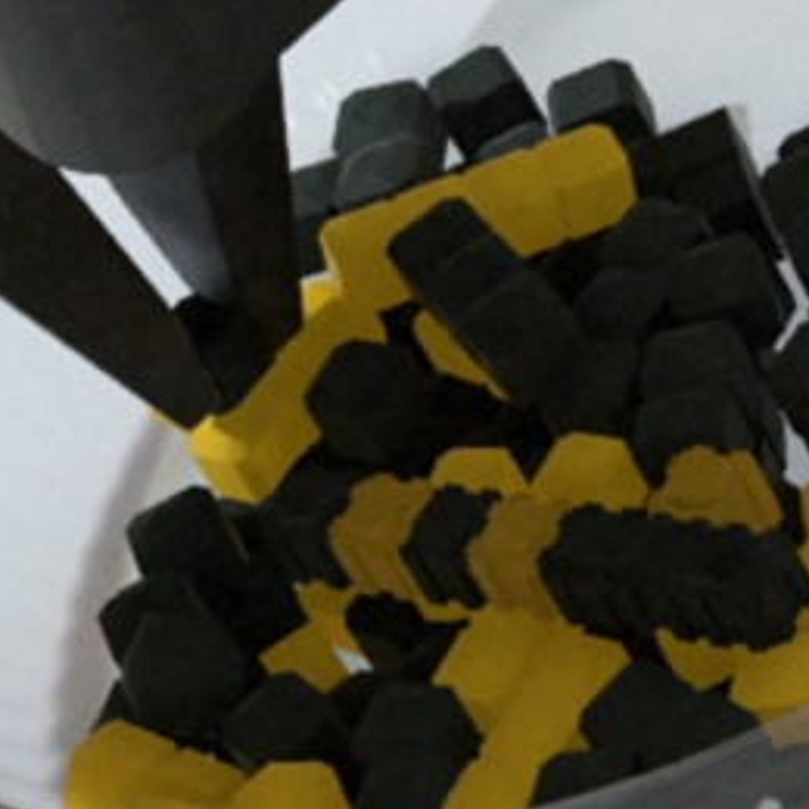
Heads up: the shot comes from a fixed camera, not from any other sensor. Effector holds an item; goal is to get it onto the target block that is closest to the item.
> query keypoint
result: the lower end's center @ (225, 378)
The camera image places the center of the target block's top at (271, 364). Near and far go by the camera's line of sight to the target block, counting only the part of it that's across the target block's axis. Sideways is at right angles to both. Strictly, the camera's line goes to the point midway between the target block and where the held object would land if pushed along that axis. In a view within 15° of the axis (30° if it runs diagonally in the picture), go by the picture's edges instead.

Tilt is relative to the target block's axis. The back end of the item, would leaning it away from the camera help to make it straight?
No

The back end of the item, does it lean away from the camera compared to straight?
Yes

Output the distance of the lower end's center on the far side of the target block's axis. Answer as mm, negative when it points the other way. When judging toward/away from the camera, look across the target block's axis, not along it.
-2.4

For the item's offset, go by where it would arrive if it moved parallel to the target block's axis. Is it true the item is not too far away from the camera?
Yes

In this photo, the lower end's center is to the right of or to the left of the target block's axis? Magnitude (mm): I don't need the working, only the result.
Left, 4.1 mm

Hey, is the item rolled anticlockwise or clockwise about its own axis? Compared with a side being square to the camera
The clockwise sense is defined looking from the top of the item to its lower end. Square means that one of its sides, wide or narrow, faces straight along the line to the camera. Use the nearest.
Anticlockwise

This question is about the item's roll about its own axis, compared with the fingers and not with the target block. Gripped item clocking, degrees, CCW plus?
+12°
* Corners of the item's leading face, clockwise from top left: (223, 339), (285, 351), (227, 418), (166, 406)
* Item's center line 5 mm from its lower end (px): (198, 339)
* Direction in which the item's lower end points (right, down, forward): [0.45, 0.72, 0.53]
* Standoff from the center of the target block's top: 3.3 mm
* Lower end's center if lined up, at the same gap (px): (255, 339)
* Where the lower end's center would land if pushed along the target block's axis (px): (241, 403)
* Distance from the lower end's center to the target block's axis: 4.7 mm
